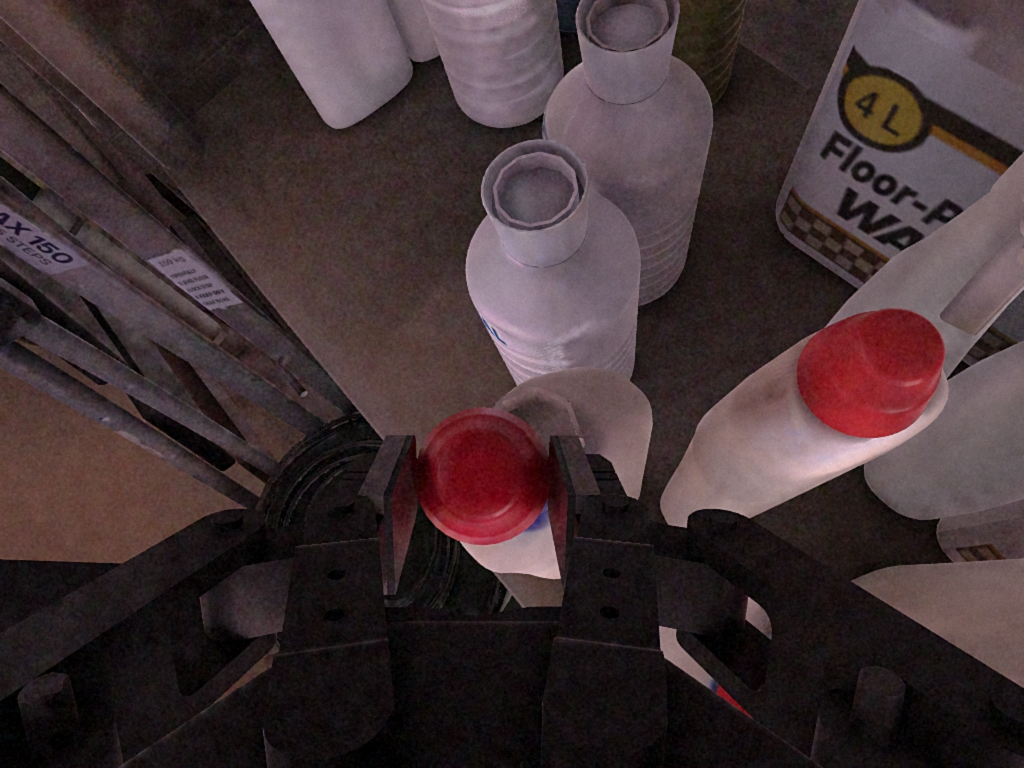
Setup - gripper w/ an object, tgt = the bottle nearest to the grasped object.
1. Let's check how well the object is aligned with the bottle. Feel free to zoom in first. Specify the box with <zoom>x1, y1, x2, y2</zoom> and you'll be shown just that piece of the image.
<zoom>360, 390, 680, 710</zoom>
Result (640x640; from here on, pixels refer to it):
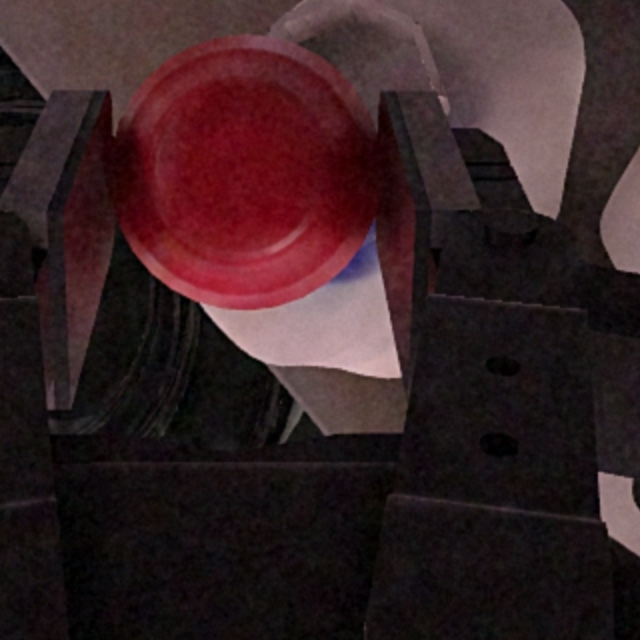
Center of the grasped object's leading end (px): (246, 170)
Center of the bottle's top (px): (341, 87)
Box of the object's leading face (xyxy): [111, 35, 381, 309]
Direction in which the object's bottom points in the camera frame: [-0.01, 0.14, 0.99]

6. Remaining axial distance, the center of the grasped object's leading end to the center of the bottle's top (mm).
Can't tell exactly from nearly end-on: probably 2 to 22 mm. A side view would help.
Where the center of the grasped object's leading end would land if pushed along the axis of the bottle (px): (265, 185)
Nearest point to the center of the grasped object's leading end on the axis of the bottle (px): (327, 65)
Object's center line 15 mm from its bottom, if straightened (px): (220, 150)

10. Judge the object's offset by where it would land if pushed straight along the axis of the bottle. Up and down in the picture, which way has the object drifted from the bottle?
Down

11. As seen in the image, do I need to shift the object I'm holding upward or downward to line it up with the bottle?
upward

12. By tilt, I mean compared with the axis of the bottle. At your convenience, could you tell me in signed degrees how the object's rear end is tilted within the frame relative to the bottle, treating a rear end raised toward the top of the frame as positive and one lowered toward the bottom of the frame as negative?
-9°

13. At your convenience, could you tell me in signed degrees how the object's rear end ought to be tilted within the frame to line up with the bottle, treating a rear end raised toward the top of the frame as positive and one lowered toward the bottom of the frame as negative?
+9°
